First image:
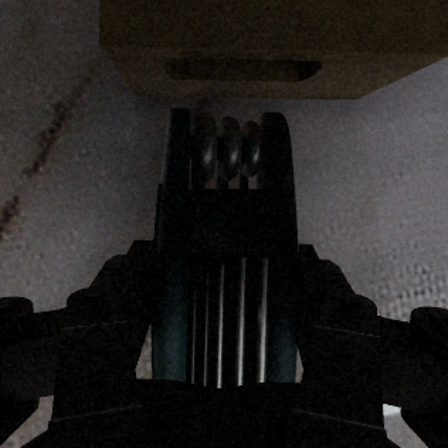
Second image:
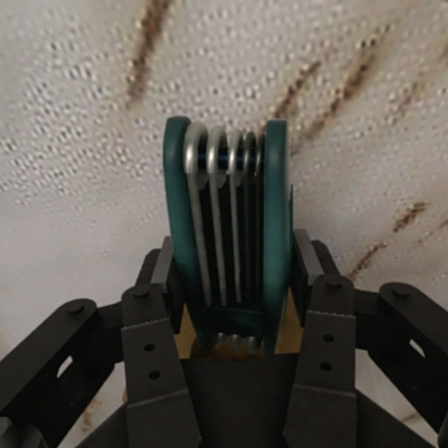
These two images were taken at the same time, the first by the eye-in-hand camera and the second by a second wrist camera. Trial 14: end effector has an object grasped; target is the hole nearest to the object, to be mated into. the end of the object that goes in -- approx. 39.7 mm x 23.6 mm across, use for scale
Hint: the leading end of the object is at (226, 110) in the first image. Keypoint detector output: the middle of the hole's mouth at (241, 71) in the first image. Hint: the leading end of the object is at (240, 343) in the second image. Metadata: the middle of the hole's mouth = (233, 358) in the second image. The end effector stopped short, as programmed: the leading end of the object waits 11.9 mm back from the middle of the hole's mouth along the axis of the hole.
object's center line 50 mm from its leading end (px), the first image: (223, 277)
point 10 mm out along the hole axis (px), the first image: (241, 104)
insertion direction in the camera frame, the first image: [0.01, -1.00, 0.02]
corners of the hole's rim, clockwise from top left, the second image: (192, 334), (277, 334), (279, 384), (185, 384)
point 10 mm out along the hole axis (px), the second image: (232, 347)
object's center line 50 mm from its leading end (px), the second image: (236, 272)
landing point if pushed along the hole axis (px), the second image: (241, 357)
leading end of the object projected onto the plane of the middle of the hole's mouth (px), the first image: (226, 71)

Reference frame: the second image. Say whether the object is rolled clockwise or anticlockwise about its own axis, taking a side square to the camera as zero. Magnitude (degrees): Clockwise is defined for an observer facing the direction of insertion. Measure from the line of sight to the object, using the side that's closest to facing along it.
clockwise, 13°

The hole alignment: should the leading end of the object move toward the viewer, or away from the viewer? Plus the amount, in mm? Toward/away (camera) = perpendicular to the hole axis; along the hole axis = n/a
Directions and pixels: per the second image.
0 mm

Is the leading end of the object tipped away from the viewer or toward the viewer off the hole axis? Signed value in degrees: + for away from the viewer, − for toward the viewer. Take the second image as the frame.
1

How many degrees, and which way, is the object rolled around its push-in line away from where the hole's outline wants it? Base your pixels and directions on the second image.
8° clockwise.

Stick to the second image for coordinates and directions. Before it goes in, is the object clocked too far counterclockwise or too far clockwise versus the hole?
clockwise

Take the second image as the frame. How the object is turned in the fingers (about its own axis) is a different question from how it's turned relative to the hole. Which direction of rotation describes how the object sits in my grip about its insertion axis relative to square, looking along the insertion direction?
Clockwise

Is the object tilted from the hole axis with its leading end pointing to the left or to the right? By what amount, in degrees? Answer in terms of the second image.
left, 1°

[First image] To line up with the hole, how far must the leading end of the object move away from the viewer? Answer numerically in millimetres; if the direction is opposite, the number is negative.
0

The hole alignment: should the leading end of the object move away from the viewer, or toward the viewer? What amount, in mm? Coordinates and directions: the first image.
0 mm
